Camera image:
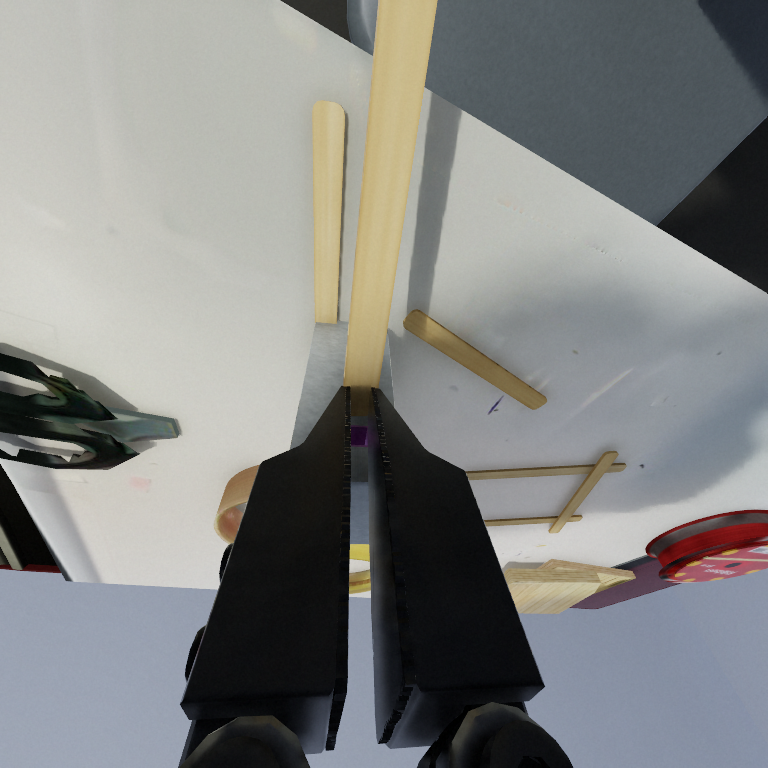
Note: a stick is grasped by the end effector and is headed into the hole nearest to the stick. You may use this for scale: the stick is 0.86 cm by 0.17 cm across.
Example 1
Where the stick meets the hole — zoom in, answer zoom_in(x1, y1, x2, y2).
zoom_in(220, 280, 430, 490)
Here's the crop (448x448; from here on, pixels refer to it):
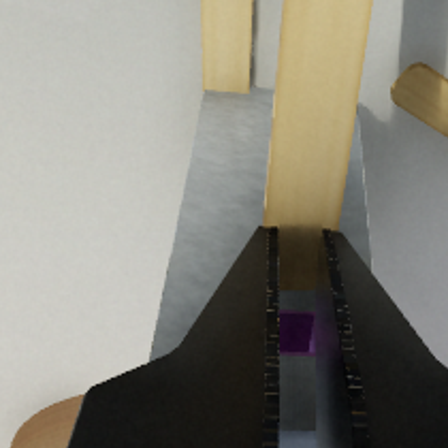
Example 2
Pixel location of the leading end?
(292, 286)
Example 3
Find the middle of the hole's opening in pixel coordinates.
(263, 330)
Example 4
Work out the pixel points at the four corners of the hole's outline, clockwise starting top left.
(214, 309), (314, 314), (314, 352), (209, 348)
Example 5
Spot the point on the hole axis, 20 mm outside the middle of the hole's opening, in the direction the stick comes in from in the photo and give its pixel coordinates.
(273, 216)
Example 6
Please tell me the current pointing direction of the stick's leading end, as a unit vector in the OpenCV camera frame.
[-0.14, 0.87, 0.47]
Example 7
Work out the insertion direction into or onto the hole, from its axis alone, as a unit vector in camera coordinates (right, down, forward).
[-0.13, 0.73, 0.67]
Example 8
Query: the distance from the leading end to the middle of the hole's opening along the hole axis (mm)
9 mm
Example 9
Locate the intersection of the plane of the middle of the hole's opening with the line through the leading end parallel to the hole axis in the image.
(287, 334)
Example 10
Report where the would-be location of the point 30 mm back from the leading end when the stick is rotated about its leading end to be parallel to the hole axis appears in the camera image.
(319, 68)
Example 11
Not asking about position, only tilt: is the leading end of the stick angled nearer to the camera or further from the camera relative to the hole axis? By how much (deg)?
nearer, 14°
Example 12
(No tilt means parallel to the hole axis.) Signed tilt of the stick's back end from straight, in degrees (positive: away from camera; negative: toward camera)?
+14°
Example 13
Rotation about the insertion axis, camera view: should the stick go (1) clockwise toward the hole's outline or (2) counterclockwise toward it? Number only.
1
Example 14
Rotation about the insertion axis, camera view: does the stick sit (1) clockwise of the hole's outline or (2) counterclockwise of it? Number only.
2
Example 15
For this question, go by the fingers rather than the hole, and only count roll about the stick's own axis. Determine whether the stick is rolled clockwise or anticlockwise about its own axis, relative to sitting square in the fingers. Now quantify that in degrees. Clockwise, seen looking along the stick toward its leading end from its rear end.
anticlockwise, 7°
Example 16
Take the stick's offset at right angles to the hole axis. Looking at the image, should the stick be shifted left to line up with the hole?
Yes
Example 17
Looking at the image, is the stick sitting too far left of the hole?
No
